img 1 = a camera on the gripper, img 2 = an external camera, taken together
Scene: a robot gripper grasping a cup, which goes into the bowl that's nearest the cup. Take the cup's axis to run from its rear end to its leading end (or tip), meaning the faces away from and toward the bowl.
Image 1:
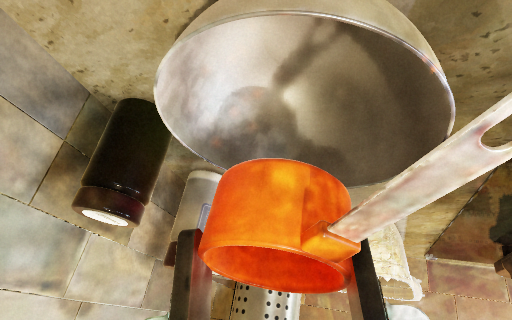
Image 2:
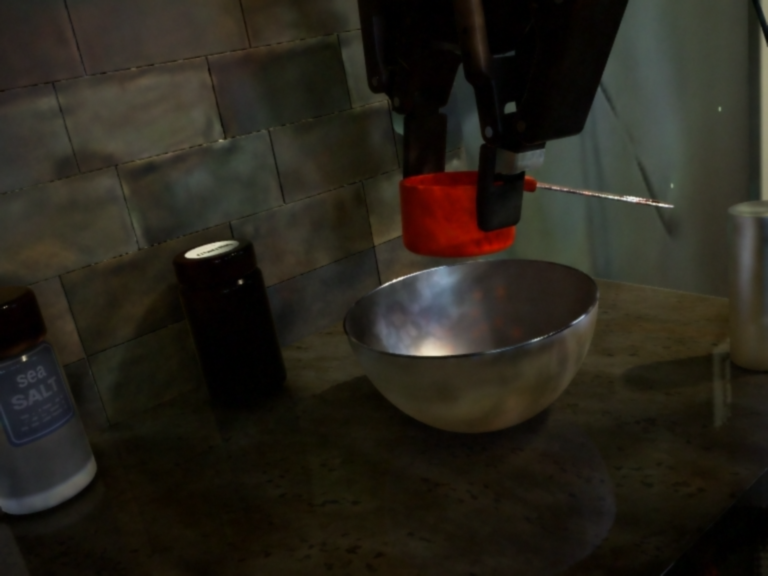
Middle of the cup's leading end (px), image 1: [283, 192]
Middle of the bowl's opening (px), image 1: [291, 134]
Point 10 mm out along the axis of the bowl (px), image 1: [288, 154]
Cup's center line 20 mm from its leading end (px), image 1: [276, 239]
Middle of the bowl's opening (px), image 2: [467, 300]
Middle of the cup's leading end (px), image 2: [458, 246]
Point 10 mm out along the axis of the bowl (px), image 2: [464, 281]
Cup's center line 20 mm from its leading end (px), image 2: [457, 204]
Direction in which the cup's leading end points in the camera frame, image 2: [0.06, 0.96, 0.27]
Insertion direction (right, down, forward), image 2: [0.17, 0.93, 0.32]
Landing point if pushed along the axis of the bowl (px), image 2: [466, 300]
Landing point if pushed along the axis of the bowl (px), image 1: [291, 134]
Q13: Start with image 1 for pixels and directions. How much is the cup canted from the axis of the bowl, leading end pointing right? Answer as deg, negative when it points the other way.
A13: 0
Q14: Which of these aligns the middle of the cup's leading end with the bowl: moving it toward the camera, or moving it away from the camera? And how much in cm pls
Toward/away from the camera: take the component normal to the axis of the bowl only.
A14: 0.03 cm toward
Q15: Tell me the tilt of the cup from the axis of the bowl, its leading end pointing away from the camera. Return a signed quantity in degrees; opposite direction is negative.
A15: 7
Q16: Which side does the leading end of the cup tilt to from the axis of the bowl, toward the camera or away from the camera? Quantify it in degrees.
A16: 7° away
